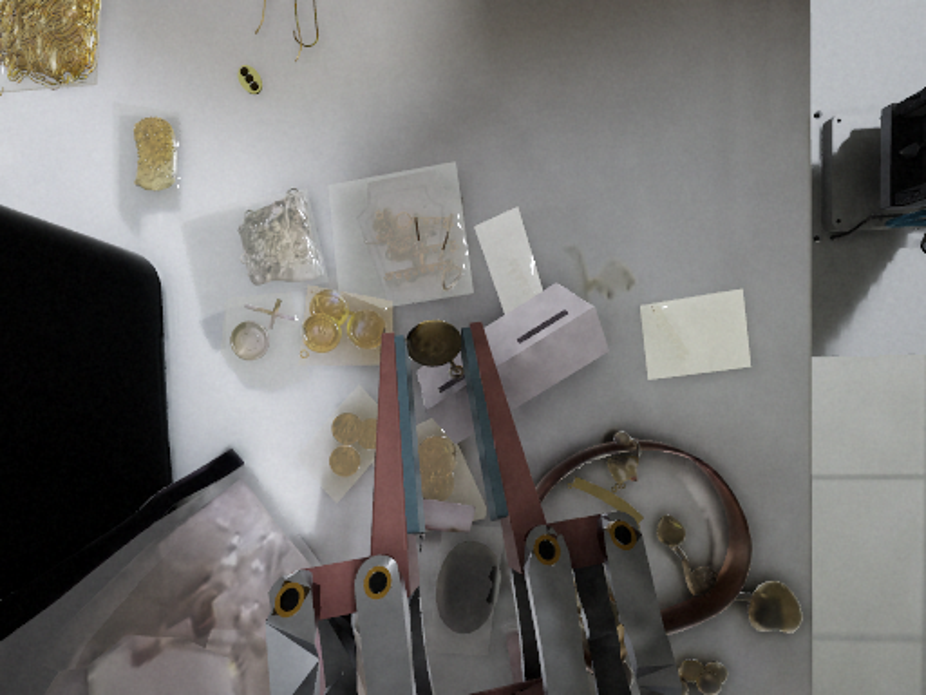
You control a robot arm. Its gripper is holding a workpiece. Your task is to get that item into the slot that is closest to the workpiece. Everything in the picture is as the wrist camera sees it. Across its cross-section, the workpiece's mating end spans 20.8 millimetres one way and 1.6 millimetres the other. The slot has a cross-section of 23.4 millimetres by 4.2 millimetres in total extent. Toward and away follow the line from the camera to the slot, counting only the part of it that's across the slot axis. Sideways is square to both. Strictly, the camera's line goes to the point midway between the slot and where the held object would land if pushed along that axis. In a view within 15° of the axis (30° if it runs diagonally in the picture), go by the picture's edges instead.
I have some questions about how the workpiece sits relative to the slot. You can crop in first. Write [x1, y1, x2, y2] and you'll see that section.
[350, 270, 540, 460]
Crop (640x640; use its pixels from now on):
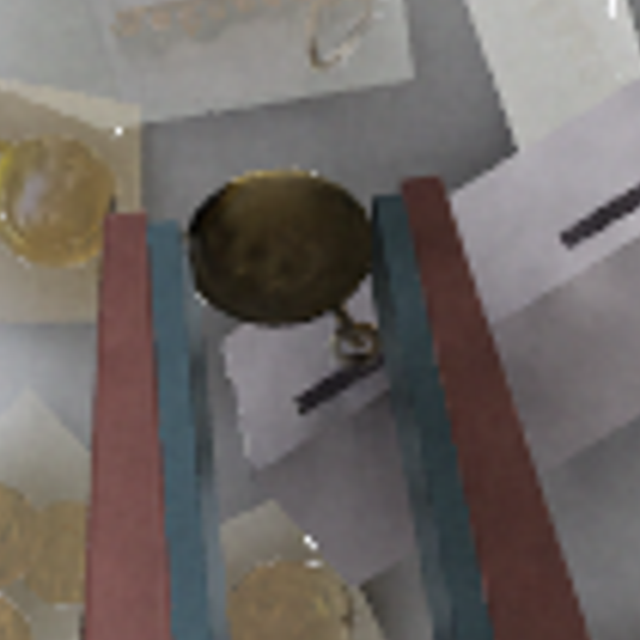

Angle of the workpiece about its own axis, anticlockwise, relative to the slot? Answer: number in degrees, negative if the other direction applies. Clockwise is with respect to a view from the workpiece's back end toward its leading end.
-9

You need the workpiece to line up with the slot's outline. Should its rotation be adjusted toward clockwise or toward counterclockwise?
It should be adjusted toward counterclockwise.

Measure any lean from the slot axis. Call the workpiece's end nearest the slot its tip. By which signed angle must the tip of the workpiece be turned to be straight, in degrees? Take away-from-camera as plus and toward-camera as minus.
-5°
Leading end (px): [369, 362]
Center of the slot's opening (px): [375, 359]
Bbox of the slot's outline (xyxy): [294, 303, 456, 415]
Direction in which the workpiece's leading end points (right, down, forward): [0.46, 0.64, 0.61]
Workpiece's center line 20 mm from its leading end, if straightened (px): [284, 246]
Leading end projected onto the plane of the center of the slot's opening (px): [370, 363]
